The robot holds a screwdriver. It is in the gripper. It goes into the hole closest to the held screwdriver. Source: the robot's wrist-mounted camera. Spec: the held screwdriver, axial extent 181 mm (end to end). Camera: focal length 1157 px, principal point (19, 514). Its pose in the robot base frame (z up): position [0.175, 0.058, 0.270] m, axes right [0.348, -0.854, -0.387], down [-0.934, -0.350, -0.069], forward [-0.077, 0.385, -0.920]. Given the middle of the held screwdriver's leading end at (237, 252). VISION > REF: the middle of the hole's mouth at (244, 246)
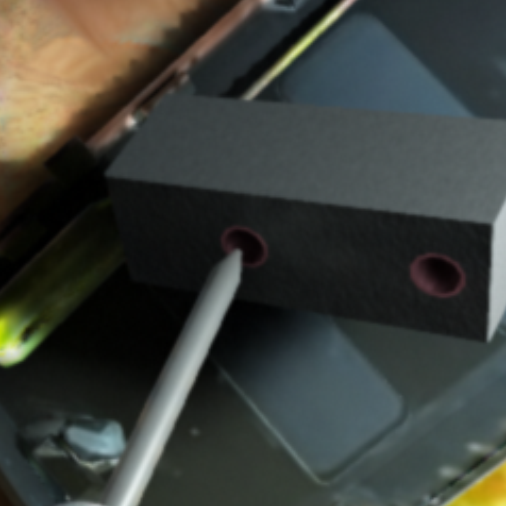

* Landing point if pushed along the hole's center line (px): (245, 239)
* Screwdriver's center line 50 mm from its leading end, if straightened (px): (111, 444)
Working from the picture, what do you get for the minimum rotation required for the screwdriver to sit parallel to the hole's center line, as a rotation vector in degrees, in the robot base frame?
[-5, -9, -7]
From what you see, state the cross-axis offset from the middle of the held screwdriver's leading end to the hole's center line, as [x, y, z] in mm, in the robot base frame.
[-1.0, 0.2, -1.5]
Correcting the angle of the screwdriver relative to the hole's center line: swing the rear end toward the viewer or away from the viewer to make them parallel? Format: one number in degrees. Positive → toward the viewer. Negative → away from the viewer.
-12
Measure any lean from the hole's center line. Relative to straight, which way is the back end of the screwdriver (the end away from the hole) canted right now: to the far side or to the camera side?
Camera side
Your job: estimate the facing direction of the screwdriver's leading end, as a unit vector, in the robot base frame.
[0.73, 0.15, -0.67]
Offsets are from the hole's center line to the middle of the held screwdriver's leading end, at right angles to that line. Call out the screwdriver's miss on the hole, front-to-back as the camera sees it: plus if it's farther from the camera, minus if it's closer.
-2 mm
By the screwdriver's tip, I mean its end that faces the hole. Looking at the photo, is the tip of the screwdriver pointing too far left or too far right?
It's pointing too far left.
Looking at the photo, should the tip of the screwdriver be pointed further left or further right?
It should be pointed further right.
